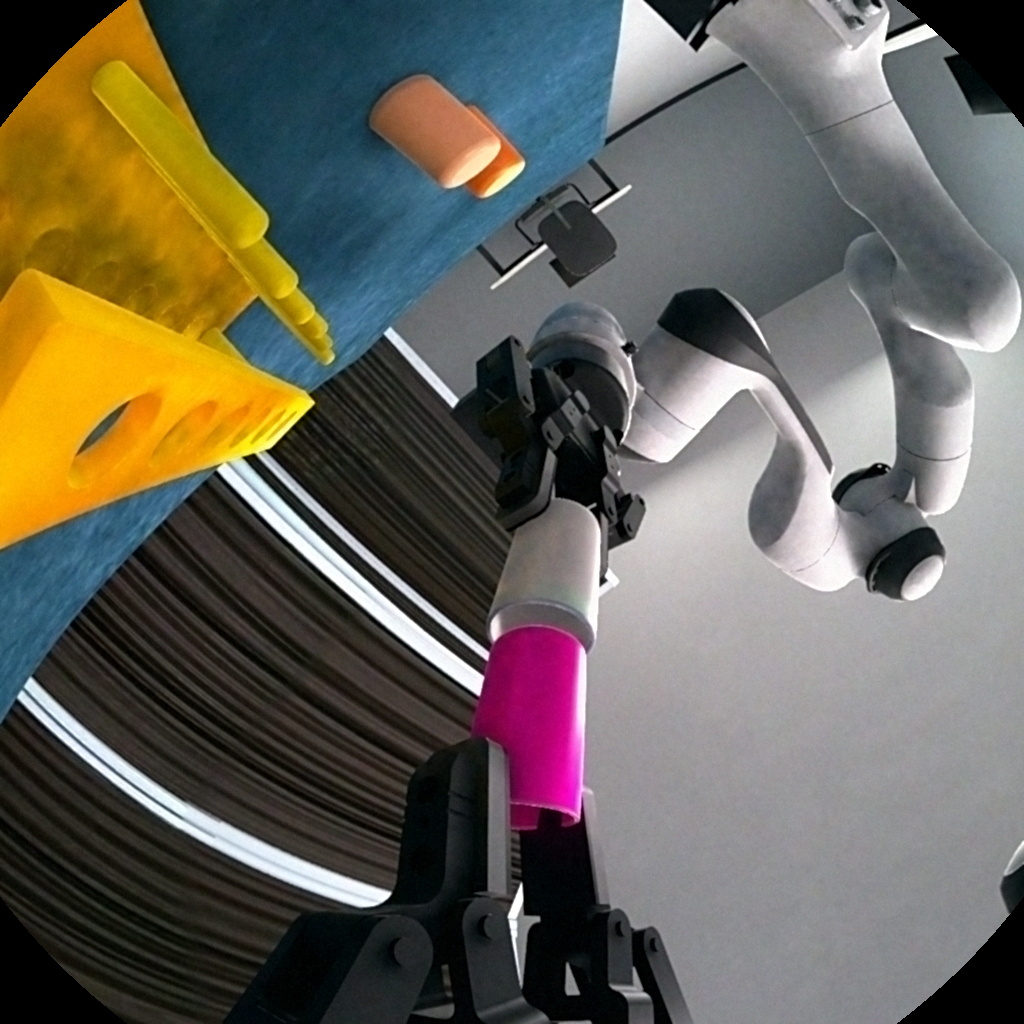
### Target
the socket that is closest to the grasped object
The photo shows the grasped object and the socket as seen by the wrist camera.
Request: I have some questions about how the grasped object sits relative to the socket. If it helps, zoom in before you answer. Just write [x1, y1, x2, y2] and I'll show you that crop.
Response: [380, 580, 690, 890]
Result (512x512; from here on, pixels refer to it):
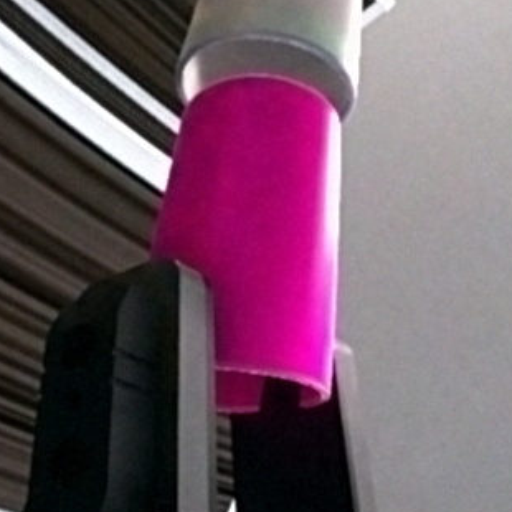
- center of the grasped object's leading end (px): [262, 112]
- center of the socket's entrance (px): [264, 94]
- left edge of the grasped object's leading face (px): [190, 104]
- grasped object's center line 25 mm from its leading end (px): [251, 229]
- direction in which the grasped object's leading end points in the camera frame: [0.11, -0.60, 0.79]
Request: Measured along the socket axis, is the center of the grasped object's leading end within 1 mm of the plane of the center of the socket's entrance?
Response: no
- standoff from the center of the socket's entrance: 5.6 mm
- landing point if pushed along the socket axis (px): [266, 90]
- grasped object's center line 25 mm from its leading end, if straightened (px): [241, 228]
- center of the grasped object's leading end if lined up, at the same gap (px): [260, 117]
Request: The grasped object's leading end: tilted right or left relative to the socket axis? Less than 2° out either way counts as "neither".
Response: left
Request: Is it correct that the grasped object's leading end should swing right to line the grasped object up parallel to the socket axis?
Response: yes
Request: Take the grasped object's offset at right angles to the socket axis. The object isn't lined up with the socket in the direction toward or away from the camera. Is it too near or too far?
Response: Too near
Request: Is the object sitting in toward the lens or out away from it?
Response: in
